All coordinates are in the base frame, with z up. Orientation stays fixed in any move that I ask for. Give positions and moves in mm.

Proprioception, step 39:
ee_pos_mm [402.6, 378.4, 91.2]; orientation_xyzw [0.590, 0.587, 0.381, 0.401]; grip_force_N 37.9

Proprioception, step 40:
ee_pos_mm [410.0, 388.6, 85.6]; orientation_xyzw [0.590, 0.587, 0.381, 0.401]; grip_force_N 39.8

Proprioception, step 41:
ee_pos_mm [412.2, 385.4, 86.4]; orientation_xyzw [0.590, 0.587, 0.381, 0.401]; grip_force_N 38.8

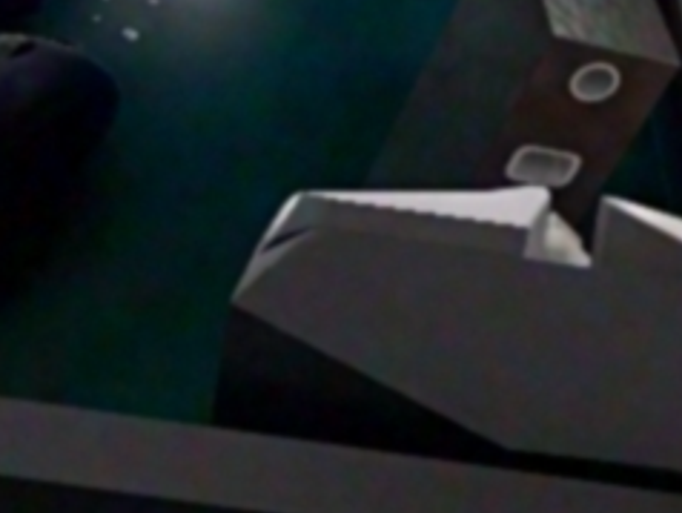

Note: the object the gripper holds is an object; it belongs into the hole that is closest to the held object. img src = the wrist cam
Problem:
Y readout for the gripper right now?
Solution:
385.4 mm

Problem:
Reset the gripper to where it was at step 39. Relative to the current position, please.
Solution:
[-9.6, -7.0, 4.8]
